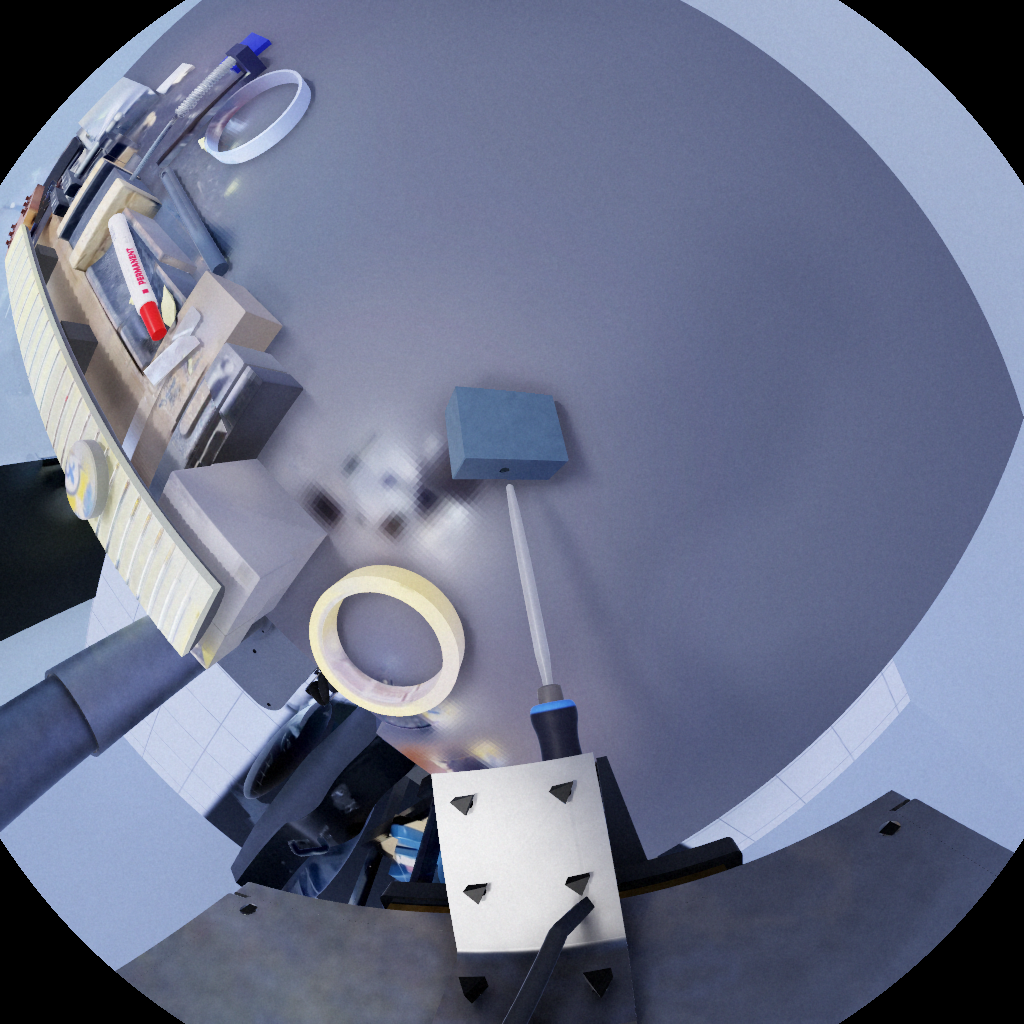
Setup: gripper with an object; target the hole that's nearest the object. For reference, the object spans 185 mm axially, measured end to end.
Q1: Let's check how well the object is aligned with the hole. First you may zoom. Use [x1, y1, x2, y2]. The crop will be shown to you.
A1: [450, 460, 550, 560]
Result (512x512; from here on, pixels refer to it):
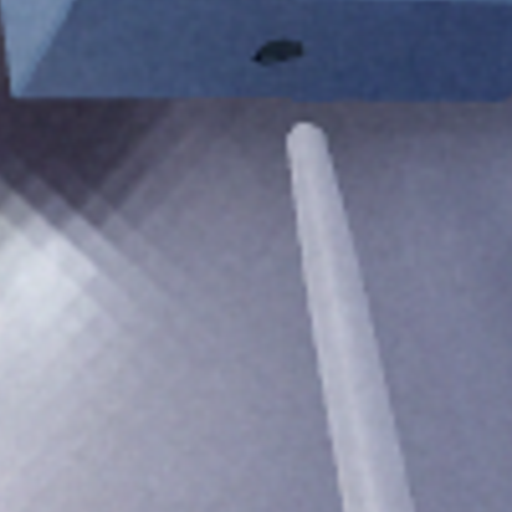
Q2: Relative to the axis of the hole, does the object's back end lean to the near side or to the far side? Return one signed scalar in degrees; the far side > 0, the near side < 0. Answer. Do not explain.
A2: -10.2
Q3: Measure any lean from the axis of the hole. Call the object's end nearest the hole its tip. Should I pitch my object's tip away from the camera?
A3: No.
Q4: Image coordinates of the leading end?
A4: (302, 133)
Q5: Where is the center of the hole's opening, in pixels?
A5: (283, 51)
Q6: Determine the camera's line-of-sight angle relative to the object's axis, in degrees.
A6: 57.6°
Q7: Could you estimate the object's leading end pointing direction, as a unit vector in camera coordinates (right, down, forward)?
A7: [-0.17, -0.86, 0.48]
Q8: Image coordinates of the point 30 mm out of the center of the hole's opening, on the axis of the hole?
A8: (336, 352)
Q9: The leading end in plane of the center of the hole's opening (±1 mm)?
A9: No
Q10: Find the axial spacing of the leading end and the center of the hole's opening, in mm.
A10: 8.8 mm
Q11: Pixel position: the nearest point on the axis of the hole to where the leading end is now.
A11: (298, 136)
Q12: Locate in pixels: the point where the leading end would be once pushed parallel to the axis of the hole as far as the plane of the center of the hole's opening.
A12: (287, 48)
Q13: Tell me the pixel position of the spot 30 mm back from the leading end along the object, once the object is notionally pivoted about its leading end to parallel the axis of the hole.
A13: (358, 443)
